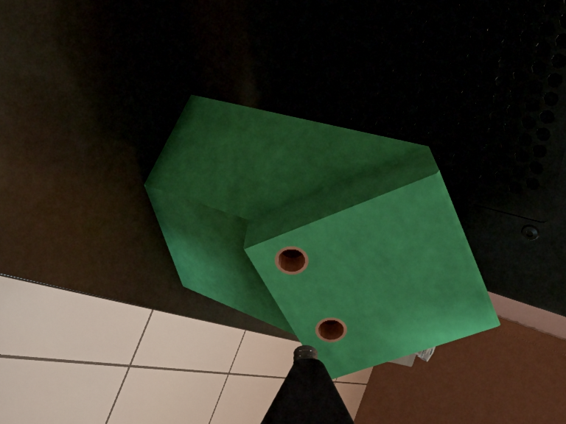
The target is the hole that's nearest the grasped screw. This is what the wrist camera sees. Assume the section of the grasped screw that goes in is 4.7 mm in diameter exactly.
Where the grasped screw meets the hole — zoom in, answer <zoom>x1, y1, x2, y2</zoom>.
<zoom>200, 200, 400, 400</zoom>
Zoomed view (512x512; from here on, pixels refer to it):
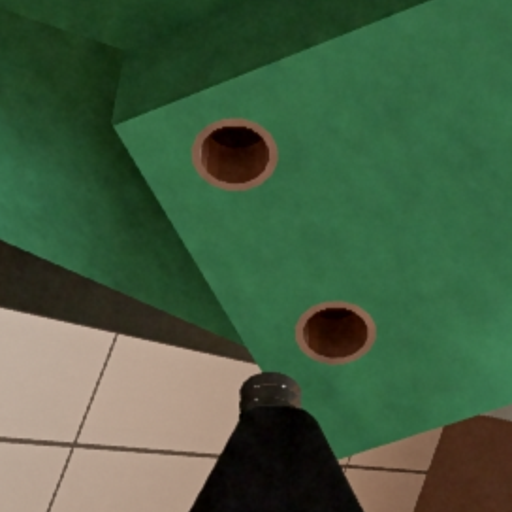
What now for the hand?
Swing the grasped screw's tail end 4° toward the camera, pivoting on its leading end. Shift the grasped screw 3.7 mm left and 2.0 mm toward the camera. Then guide it straight in.
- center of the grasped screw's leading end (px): (270, 387)
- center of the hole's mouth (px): (234, 155)
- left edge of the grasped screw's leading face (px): (239, 386)
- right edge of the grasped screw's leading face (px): (301, 389)
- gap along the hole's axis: 28.6 mm
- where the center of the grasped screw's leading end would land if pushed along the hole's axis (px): (273, 174)
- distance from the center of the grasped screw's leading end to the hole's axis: 4.2 mm
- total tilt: 4°
